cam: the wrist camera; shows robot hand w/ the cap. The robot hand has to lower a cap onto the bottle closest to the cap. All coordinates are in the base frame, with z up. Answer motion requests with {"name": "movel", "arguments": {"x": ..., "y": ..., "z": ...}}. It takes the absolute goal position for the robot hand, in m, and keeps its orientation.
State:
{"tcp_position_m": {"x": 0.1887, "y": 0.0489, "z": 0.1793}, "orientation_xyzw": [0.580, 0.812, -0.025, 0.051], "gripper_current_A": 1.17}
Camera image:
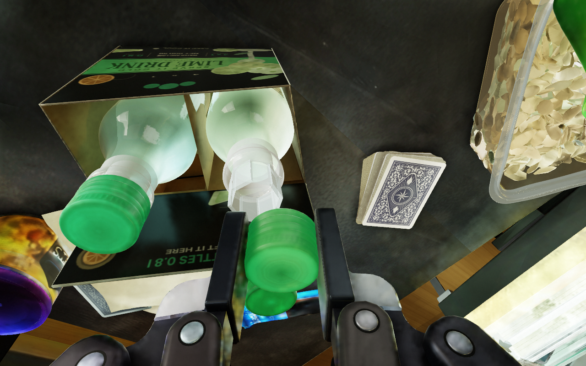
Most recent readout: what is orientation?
[0.580, 0.812, -0.025, 0.051]
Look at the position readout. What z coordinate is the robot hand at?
0.1793 m
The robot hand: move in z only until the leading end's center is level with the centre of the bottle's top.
{"name": "movel", "arguments": {"x": 0.1887, "y": 0.0489, "z": 0.1723}}
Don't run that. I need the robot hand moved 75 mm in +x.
{"name": "movel", "arguments": {"x": 0.2637, "y": 0.0489, "z": 0.1793}}
